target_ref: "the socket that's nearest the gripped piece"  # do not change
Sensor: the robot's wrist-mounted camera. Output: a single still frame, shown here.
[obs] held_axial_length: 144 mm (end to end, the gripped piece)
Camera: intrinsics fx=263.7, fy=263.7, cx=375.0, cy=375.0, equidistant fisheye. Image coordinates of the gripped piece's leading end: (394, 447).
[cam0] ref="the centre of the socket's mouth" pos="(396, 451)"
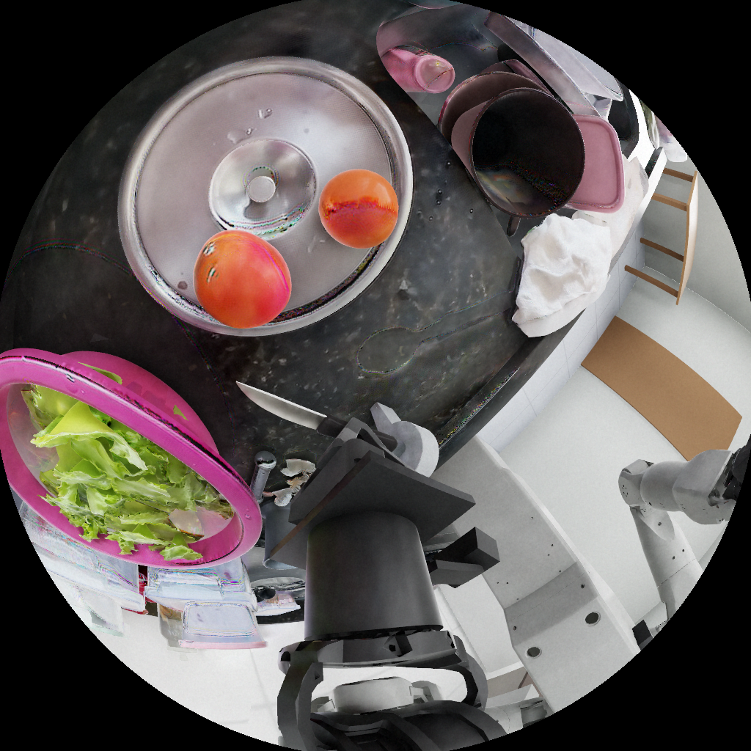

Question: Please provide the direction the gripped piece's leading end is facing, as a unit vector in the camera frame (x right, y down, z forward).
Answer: [0.74, 0.39, 0.54]

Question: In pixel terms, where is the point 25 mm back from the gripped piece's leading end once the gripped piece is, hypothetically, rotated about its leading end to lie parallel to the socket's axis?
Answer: (374, 441)

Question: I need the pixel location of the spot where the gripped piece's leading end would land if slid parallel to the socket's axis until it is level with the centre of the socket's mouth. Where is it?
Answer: (397, 448)

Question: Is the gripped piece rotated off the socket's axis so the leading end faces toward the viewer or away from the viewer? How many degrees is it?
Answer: Toward, 4°

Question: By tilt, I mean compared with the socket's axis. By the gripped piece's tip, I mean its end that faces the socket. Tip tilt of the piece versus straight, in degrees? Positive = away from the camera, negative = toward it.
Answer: -4°

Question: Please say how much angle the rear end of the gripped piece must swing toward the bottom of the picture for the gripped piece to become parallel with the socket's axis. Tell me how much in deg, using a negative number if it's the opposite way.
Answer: +1

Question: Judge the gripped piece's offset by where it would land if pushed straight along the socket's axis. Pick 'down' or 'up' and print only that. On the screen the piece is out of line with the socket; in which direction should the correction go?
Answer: down
